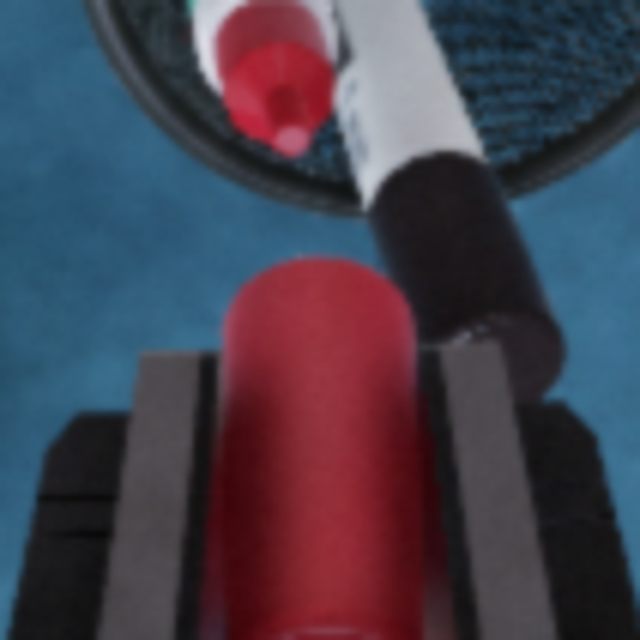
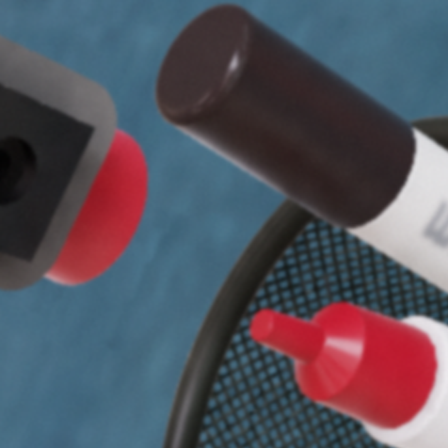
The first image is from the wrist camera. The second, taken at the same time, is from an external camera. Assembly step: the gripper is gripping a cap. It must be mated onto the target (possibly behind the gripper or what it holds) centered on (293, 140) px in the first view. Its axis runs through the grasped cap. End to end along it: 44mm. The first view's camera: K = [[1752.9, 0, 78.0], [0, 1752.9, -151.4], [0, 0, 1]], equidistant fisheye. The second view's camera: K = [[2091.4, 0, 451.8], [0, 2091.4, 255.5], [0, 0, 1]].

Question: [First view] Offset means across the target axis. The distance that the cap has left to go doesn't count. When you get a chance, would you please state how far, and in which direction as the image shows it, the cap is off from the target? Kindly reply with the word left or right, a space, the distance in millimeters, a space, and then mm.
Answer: left 3.4 mm
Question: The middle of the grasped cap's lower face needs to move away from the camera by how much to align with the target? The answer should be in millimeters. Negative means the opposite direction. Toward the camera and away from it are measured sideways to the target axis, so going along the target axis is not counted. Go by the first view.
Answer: -4.7
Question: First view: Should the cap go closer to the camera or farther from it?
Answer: Closer
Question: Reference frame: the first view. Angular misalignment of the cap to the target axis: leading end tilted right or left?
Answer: right
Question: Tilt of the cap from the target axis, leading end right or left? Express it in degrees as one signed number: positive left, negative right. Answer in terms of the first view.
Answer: -8
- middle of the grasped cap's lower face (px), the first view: (317, 334)
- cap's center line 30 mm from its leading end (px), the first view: (323, 558)
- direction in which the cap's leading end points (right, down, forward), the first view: [0.10, -0.35, 0.93]
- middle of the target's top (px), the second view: (259, 324)
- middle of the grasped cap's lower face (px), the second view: (91, 207)
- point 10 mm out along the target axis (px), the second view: (191, 297)
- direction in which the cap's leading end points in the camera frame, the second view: [0.61, 0.30, 0.73]
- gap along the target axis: 27.7 mm
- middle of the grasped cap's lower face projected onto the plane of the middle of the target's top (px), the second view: (288, 287)
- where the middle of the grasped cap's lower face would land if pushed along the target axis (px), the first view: (274, 187)
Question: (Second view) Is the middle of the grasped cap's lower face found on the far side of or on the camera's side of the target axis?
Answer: camera's side
